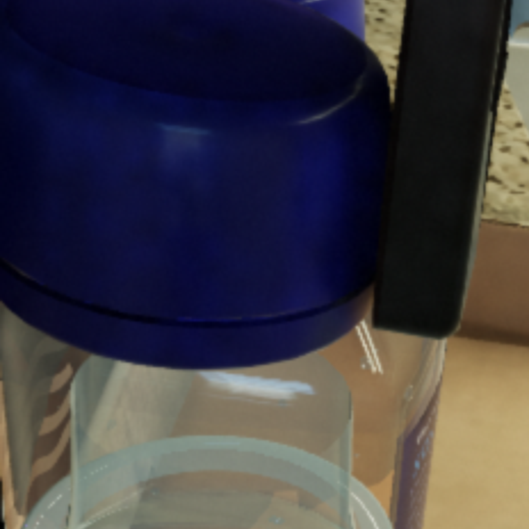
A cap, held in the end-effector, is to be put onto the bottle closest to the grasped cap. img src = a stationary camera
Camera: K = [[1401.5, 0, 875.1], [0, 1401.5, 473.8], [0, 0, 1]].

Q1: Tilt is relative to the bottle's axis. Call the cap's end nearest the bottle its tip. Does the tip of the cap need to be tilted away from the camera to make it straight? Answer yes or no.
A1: yes
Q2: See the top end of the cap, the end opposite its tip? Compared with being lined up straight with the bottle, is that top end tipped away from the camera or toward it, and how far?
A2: Away from the camera, 4 degrees.
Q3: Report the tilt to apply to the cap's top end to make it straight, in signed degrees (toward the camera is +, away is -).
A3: +4°
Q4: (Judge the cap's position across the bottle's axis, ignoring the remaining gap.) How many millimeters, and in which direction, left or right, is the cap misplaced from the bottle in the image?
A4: 2.2 mm, left
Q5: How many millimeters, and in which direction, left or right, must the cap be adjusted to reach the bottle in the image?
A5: 2.2 mm, right
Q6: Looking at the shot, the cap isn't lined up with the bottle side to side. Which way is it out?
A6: Left
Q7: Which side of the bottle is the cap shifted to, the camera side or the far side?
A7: The far side, 3.7 mm.
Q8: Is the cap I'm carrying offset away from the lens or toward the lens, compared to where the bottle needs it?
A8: It's offset away from the lens.
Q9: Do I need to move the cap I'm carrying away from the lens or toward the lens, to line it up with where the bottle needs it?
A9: I need to move it toward the lens.
